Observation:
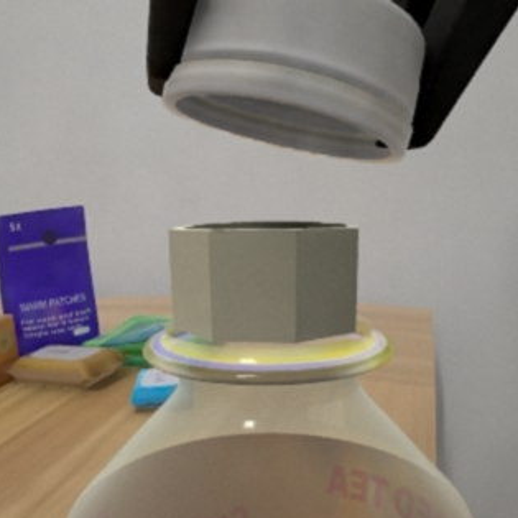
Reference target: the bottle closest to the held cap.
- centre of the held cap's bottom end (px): (282, 128)
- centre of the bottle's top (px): (266, 224)
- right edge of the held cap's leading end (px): (402, 160)
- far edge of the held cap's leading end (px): (279, 147)
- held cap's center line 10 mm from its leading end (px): (301, 56)
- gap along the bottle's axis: 12.2 mm
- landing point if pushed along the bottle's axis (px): (284, 224)
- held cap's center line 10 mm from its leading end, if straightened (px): (281, 52)
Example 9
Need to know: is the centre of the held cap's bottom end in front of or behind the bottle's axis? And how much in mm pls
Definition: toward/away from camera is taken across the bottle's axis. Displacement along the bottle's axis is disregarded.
Can't tell exactly from this view: probably between 8.0 mm in front and 10.0 mm behind. A closer look or another angle would help.
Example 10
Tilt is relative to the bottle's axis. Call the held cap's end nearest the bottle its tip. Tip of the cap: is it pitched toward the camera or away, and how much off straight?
Toward, 4.6°
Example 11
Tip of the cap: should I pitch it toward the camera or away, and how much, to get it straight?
Away, 4.6°
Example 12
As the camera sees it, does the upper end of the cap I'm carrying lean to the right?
Yes
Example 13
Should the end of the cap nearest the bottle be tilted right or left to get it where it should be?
right
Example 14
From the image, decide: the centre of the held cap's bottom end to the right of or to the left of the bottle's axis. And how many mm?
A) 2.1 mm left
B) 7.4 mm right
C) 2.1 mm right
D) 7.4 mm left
C
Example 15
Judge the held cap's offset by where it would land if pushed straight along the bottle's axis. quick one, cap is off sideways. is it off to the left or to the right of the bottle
to the right
